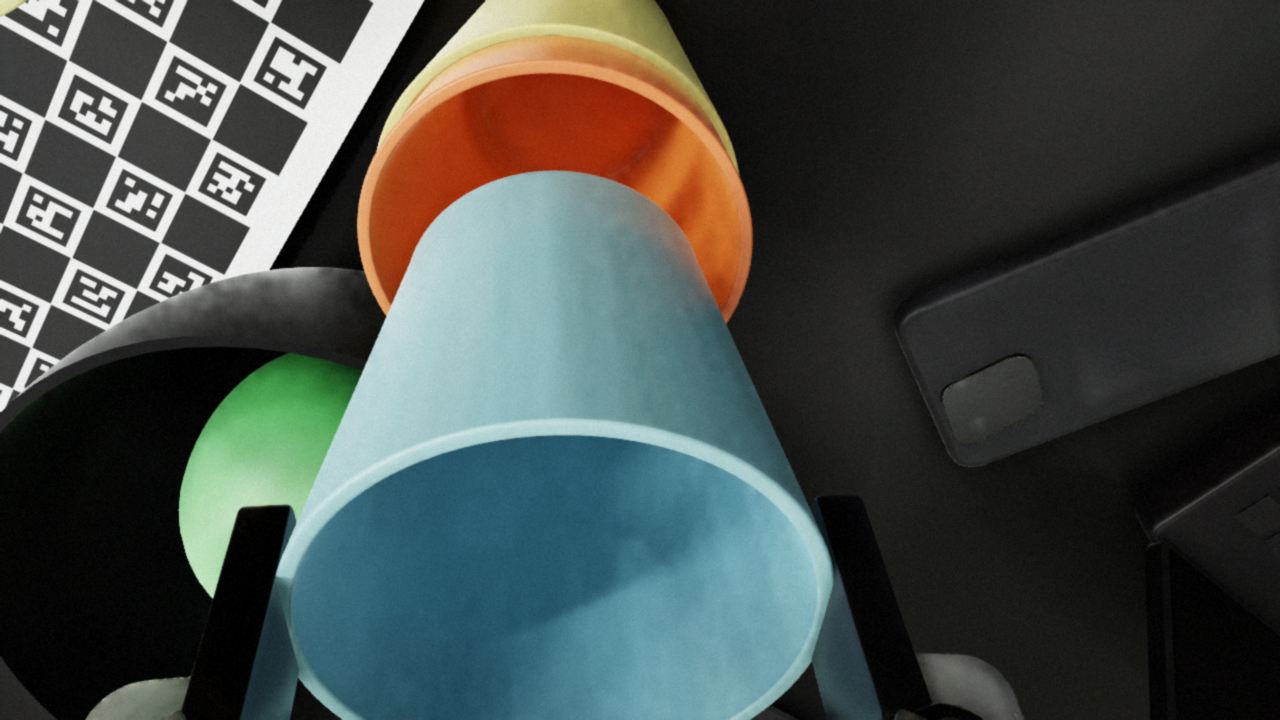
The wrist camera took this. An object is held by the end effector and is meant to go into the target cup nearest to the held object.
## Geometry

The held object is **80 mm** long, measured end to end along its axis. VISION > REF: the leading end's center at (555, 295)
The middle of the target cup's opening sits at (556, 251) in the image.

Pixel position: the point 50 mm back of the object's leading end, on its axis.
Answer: (557, 474)
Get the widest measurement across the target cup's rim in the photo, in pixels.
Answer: 369 px
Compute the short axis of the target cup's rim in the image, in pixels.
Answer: 318 px
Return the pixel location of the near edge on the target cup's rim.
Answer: (573, 74)
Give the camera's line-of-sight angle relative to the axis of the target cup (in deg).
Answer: 31°
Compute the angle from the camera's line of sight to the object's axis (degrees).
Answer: 35°
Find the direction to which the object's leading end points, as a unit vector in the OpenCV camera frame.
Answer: [-0.07, -0.63, 0.78]
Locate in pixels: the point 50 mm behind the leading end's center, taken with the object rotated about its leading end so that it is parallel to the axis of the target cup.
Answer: (539, 463)
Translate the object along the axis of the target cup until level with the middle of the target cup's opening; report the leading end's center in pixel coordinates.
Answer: (557, 283)
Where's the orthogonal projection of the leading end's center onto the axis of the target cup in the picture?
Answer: (555, 263)
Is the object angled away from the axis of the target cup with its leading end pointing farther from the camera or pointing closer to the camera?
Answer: closer
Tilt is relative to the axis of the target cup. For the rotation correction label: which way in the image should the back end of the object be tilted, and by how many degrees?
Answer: Left, 4°
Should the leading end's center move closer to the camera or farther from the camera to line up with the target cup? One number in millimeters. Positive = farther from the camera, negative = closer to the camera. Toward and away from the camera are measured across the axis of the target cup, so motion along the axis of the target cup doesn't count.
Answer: -7
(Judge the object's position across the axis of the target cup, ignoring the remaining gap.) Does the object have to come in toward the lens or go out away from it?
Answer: in
